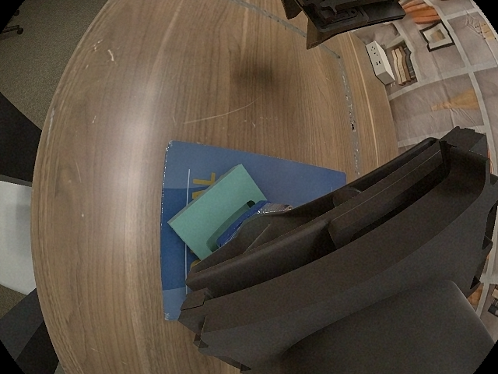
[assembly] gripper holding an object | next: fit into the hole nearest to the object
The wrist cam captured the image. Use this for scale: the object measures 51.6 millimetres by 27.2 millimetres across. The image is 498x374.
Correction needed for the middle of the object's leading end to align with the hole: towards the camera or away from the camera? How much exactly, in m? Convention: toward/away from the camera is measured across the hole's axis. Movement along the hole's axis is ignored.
Towards, 0.0019 m
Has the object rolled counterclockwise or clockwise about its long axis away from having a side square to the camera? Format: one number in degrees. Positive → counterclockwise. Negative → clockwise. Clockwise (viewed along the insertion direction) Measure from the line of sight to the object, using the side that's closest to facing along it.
-29
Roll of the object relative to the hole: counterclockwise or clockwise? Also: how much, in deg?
Clockwise, 1 degree
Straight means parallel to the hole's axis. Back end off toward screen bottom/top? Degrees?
Toward screen bottom, 4°
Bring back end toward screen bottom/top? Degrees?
Toward screen top, 4°
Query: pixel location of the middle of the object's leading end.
(246, 230)
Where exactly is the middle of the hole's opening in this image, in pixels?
(239, 232)
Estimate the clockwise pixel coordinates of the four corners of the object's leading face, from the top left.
(212, 239), (260, 197), (276, 221), (233, 263)
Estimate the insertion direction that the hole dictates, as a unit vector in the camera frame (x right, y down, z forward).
[-0.48, 0.09, 0.88]
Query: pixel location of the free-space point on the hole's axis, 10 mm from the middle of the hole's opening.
(244, 233)
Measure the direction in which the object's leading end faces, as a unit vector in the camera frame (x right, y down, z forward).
[-0.45, 0.02, 0.89]
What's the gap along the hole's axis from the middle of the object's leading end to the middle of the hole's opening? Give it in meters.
0.0089 m
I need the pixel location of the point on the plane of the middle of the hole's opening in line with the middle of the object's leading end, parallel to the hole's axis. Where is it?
(241, 229)
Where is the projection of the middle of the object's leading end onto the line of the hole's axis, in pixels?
(243, 233)
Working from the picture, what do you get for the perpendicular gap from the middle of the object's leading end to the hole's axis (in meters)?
0.0036 m
